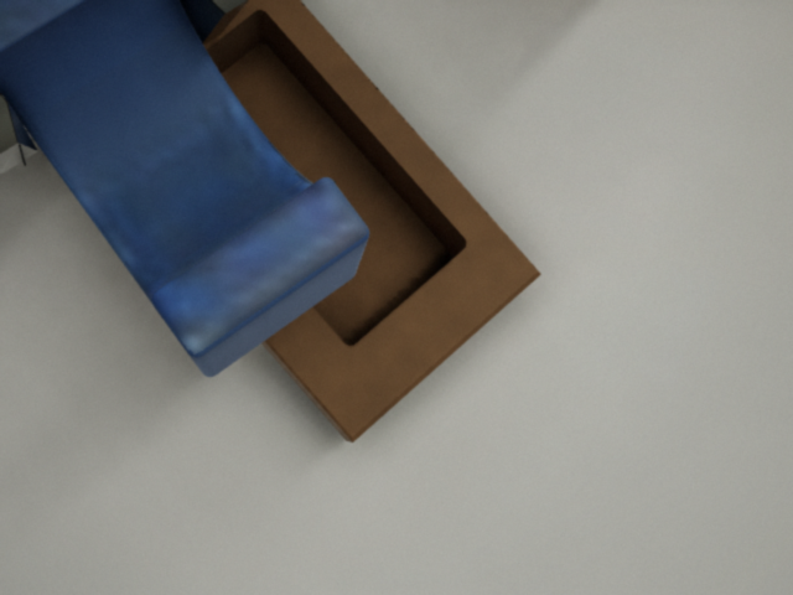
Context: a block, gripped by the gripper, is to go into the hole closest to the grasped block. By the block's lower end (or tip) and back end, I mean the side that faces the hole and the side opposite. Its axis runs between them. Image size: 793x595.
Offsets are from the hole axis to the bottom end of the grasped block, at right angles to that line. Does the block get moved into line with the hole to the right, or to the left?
right
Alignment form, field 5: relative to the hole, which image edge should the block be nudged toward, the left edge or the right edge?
Right edge
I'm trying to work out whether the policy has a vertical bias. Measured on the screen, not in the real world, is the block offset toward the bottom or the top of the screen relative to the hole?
Bottom
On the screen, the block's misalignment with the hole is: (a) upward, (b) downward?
(b) downward
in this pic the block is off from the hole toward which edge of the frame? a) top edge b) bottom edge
b
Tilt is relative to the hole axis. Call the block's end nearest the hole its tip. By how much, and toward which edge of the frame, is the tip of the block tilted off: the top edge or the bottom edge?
3° toward the bottom edge
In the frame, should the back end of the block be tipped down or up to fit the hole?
down
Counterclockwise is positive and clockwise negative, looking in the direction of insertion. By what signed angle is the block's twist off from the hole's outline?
-5°
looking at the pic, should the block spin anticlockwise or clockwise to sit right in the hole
anticlockwise
